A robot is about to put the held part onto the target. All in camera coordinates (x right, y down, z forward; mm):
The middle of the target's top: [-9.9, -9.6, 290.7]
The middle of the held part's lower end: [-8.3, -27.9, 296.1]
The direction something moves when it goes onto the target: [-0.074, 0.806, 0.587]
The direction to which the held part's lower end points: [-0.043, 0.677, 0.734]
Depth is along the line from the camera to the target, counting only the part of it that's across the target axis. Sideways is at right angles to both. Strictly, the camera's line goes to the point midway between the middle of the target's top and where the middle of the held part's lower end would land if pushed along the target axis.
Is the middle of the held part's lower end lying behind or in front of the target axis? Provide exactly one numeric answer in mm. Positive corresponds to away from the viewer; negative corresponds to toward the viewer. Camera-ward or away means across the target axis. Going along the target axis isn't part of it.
15.1
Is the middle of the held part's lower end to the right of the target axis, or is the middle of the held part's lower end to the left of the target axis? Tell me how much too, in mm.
Right, 0.6 mm
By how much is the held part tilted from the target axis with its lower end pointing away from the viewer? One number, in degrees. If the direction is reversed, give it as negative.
11
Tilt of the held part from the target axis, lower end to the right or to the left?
Right
